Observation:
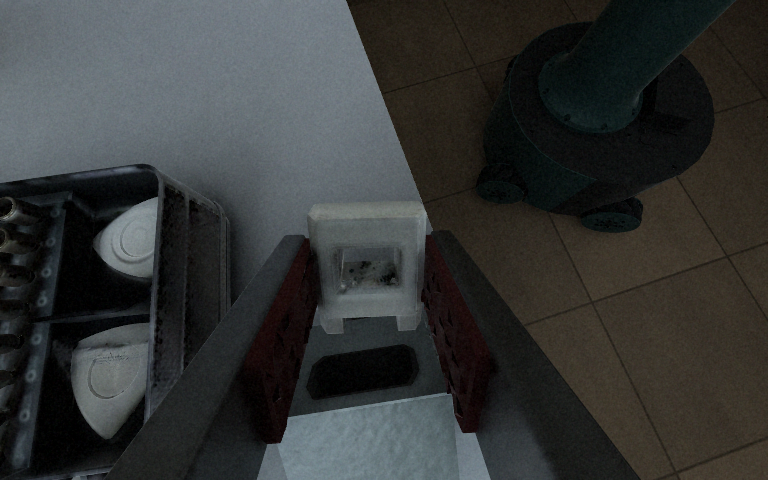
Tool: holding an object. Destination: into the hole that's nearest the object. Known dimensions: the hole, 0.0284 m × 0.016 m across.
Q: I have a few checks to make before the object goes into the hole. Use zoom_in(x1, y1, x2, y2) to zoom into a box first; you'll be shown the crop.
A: zoom_in(220, 150, 550, 480)
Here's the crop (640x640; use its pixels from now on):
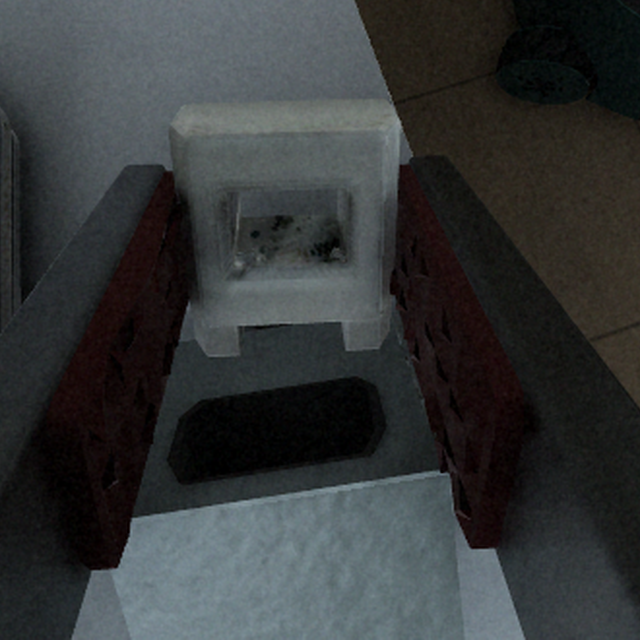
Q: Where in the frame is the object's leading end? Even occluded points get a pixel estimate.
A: (293, 334)
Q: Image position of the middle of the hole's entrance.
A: (277, 425)
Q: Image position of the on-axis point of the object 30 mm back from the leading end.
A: (285, 137)
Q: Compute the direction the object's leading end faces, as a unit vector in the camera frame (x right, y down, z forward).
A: [0.02, 0.92, 0.39]
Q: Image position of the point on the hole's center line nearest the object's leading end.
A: (262, 345)
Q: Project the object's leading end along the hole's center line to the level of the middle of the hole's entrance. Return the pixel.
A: (306, 413)
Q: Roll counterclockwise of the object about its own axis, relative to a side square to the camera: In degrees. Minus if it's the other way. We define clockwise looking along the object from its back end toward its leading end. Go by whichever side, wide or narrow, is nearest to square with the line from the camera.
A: -1
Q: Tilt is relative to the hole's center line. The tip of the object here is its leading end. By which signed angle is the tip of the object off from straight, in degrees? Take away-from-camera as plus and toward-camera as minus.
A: +9°
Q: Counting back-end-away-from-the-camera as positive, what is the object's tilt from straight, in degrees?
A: -9 degrees
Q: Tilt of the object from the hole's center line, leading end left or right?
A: Left
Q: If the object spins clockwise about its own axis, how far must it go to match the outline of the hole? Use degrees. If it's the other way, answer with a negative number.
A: -1
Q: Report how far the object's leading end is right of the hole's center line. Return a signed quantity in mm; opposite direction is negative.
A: 5
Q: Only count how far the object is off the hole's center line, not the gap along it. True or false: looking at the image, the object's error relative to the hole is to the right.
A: True
